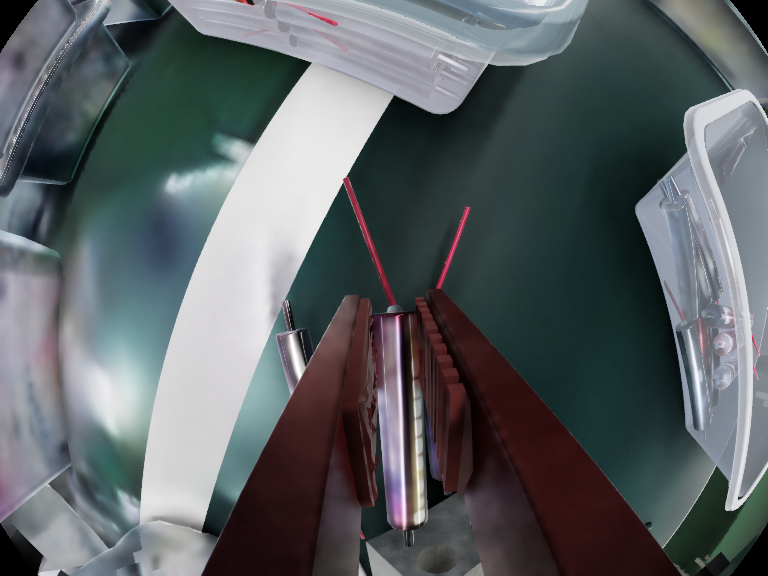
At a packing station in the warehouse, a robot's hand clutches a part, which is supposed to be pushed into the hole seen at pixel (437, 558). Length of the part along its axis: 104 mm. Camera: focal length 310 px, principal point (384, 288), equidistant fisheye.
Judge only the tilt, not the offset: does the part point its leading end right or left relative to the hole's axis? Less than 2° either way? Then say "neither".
neither

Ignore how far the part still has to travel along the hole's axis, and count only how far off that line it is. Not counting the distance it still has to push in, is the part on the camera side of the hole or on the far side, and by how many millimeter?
On the far side, 2.4 mm.

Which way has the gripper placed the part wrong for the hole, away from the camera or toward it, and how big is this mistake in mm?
Away from the camera, 2.4 mm.

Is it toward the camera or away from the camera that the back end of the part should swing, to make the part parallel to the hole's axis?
toward

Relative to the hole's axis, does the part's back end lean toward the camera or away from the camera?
away
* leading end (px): (409, 544)
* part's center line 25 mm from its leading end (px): (404, 479)
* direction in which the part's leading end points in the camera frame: [0.07, 0.99, -0.08]
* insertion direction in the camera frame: [0.09, 1.00, -0.01]
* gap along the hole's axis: 5.5 mm
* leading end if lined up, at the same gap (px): (437, 547)
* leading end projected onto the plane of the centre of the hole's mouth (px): (410, 555)
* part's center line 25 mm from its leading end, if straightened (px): (403, 483)
